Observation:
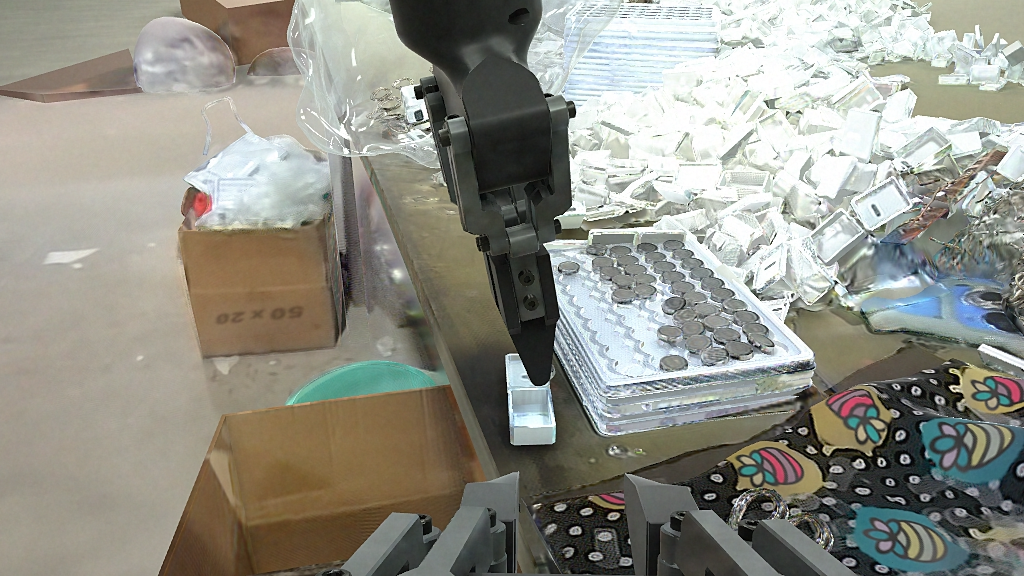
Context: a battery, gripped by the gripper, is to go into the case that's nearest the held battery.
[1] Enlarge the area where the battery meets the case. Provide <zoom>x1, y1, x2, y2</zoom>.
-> <zoom>480, 350, 600, 470</zoom>
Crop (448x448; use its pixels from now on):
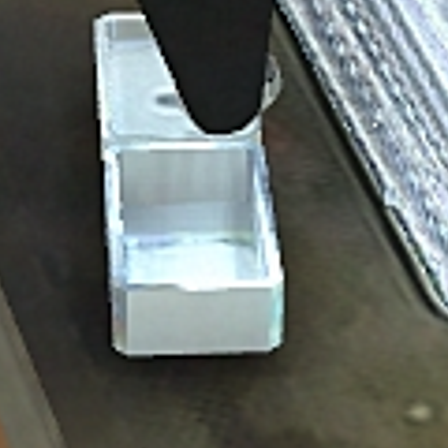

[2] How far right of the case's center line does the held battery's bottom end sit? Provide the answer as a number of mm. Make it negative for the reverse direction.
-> 4.2

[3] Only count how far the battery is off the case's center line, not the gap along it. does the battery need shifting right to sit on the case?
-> no

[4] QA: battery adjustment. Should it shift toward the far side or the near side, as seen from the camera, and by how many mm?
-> Near side, 3.0 mm

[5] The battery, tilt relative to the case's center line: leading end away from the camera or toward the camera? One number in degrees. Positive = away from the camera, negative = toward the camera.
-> -1.0

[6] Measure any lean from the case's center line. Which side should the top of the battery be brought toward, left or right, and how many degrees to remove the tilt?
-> Right, 11.5°

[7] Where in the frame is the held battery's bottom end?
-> (230, 97)

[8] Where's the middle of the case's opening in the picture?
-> (190, 212)

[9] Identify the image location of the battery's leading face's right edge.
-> (282, 89)

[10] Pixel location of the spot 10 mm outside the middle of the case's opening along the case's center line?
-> (191, 136)

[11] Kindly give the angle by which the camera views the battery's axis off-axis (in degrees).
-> 58.1°

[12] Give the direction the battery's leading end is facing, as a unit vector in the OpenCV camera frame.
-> [0.20, 0.88, 0.43]

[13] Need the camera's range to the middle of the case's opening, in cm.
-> 33.6 cm

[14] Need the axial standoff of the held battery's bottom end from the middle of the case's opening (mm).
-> 13.1 mm

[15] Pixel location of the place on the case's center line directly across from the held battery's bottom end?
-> (191, 112)

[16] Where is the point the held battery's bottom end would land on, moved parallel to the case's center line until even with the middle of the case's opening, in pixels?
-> (229, 197)
